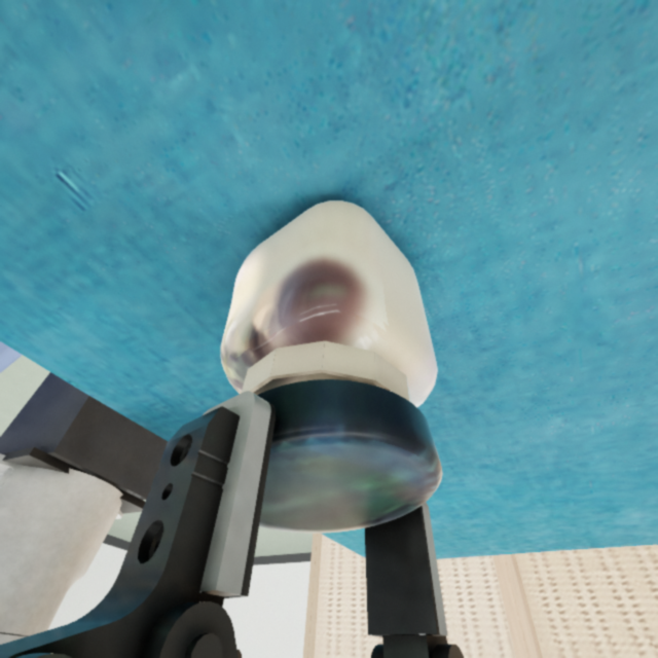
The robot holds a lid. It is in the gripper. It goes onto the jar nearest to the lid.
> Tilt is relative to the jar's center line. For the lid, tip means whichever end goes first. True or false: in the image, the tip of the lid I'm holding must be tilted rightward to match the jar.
True
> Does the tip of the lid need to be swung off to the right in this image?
Yes.
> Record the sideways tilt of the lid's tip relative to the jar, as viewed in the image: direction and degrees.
Left, 5°
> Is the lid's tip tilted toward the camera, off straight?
No.
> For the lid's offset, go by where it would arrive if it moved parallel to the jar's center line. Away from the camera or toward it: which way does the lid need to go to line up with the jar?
away
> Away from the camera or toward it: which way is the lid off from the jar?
toward
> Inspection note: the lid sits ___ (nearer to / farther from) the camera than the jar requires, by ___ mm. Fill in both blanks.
Nearer to, 5.2 mm
